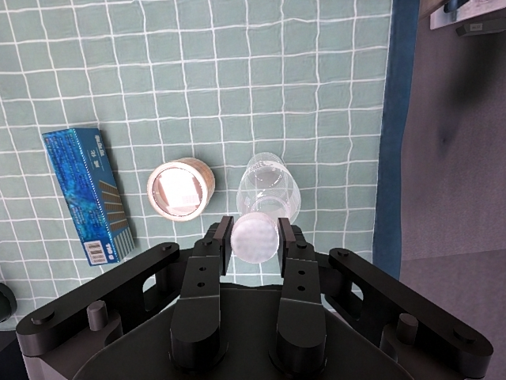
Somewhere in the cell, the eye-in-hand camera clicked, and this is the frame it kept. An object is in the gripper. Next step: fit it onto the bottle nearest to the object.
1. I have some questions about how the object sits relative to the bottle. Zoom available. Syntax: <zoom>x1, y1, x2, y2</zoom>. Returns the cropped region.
<zoom>220, 160, 350, 290</zoom>
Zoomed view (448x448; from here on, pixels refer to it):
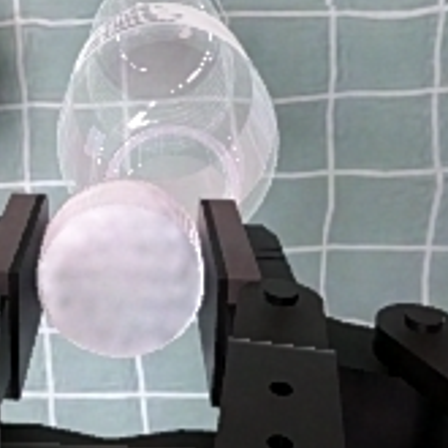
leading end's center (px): x=121, y=251
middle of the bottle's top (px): x=173, y=213
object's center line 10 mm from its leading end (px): x=120, y=275
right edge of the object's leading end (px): x=200, y=250
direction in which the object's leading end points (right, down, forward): [0.02, -0.26, 0.97]
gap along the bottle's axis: 0.0143 m
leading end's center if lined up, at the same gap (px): x=176, y=242
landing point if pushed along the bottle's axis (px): x=122, y=222
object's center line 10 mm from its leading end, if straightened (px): x=120, y=275
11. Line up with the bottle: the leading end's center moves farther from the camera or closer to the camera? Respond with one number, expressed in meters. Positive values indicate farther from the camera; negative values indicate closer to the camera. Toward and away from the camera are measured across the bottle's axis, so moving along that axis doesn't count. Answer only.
-0.0017
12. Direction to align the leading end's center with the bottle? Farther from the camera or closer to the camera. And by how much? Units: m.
closer, 0.0017 m
